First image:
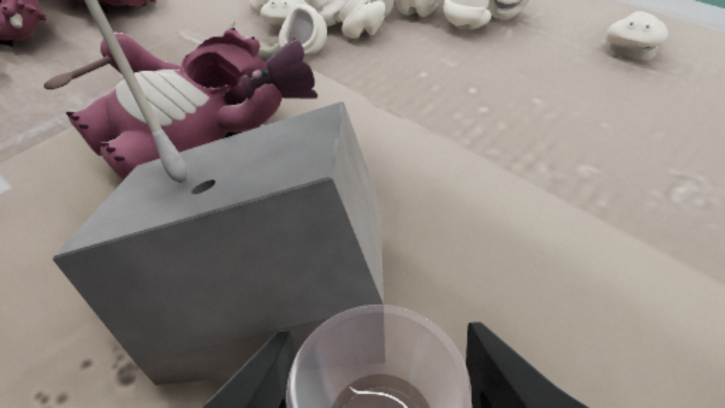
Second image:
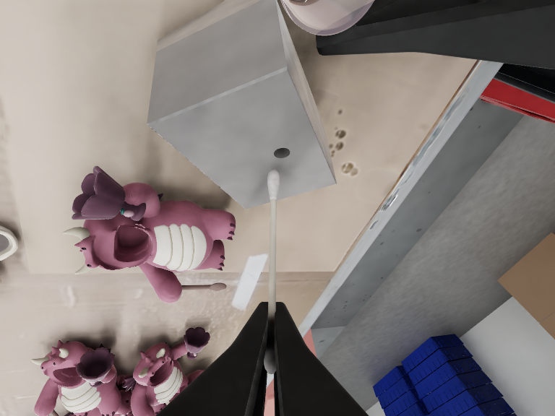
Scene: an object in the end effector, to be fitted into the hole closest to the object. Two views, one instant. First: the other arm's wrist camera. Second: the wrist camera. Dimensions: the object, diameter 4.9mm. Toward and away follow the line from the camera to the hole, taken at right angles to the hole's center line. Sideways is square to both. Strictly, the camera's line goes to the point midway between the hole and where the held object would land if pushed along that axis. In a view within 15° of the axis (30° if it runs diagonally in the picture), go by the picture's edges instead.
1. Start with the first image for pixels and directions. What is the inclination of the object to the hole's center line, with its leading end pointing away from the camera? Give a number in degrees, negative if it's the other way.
-6

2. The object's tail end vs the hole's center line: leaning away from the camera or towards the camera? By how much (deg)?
Away, 6°

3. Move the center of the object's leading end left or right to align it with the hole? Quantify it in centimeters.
Right, 0.4 cm

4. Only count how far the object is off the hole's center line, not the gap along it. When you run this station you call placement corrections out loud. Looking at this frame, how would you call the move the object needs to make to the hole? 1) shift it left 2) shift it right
2

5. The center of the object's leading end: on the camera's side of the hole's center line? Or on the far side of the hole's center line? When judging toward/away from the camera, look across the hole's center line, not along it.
Far side

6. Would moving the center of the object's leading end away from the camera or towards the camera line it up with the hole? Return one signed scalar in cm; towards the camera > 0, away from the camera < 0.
+1.0
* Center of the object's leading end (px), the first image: [182, 181]
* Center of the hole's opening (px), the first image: [203, 186]
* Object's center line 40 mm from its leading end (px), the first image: [101, 22]
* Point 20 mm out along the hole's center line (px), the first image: [161, 110]
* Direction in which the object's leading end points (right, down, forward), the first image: [0.31, 0.87, 0.38]
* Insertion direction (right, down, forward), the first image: [0.31, 0.82, 0.48]
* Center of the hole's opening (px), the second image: [281, 153]
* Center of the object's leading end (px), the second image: [273, 169]
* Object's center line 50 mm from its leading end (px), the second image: [272, 296]
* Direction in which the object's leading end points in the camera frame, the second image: [0.00, -0.91, 0.42]
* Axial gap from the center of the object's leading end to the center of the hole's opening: 0.0 cm
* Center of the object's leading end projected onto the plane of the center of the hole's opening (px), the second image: [273, 168]
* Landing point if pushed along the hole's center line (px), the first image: [183, 182]
